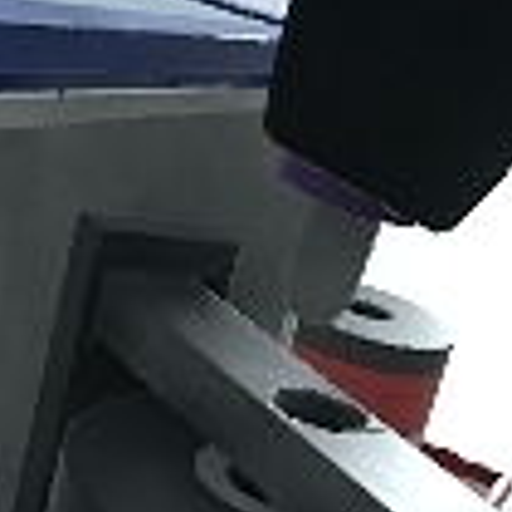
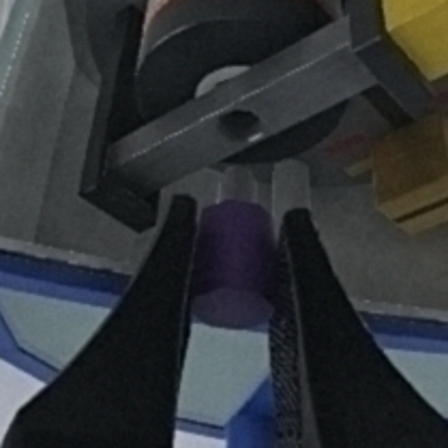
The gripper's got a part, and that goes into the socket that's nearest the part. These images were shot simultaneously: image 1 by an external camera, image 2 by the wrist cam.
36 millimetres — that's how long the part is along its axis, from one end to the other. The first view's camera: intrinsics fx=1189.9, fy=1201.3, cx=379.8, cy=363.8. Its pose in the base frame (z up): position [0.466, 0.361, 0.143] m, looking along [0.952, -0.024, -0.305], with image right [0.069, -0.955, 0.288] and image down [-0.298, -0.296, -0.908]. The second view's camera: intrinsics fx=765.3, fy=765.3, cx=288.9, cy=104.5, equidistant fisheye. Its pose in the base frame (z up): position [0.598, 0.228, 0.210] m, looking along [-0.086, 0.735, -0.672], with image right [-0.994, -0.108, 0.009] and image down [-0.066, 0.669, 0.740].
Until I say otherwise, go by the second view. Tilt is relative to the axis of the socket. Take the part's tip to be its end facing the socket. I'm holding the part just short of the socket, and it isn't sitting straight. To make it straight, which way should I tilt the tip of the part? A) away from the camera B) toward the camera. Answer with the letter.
B

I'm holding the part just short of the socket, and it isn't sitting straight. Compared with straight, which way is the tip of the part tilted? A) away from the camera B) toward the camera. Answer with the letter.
A

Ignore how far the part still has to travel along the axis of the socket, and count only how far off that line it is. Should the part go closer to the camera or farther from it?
Closer

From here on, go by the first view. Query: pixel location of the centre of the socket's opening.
(319, 409)

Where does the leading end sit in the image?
(308, 315)

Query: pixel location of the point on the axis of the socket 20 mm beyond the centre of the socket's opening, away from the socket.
(369, 244)

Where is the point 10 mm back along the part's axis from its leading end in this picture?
(338, 232)

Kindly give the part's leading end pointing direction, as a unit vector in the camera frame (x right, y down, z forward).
[-0.34, 0.89, 0.30]

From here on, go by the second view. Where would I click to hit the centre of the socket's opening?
(240, 126)

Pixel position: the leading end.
(237, 173)

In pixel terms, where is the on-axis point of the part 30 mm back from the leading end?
(233, 285)

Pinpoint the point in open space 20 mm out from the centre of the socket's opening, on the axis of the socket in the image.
(237, 197)

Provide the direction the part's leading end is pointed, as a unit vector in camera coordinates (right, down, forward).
[-0.01, -0.70, 0.71]

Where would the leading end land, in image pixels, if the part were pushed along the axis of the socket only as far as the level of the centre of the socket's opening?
(239, 138)

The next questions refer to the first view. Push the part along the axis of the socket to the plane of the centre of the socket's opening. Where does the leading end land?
(284, 398)
